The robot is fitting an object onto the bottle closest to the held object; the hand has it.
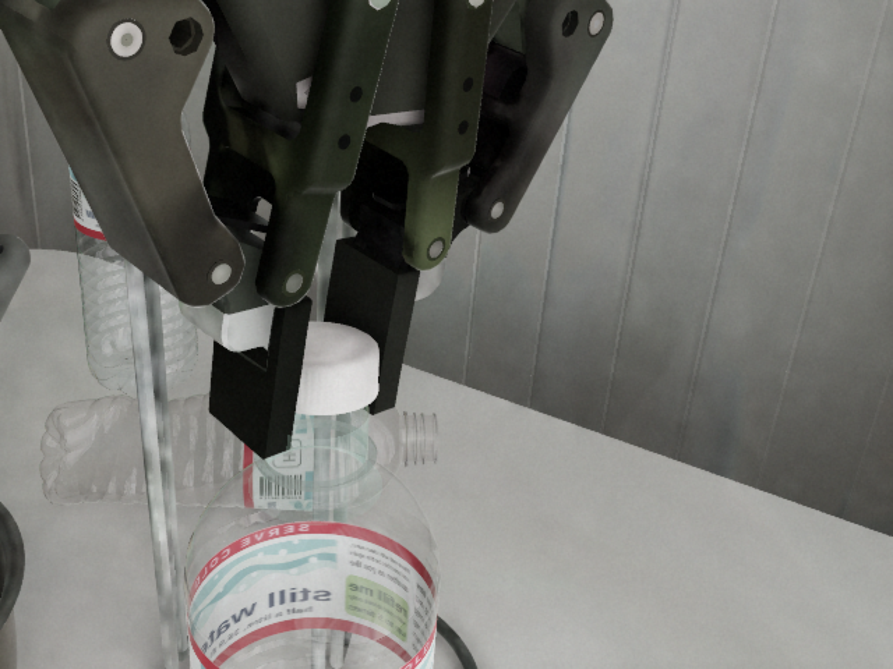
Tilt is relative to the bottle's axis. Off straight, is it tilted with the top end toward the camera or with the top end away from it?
Top away
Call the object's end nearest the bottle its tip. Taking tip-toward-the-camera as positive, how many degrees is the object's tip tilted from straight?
5 degrees
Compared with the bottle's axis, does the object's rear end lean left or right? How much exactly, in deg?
right, 1 degree
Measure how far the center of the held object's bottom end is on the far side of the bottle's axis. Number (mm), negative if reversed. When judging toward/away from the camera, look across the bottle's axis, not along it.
4.1
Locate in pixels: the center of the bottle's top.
[316, 450]
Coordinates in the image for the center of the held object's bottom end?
[318, 387]
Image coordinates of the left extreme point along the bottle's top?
[253, 450]
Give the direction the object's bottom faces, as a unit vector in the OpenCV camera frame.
[-0.08, 0.92, 0.38]
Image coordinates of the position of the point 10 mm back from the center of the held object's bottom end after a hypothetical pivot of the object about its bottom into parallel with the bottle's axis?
[318, 349]
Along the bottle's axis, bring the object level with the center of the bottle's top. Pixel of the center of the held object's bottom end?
[316, 440]
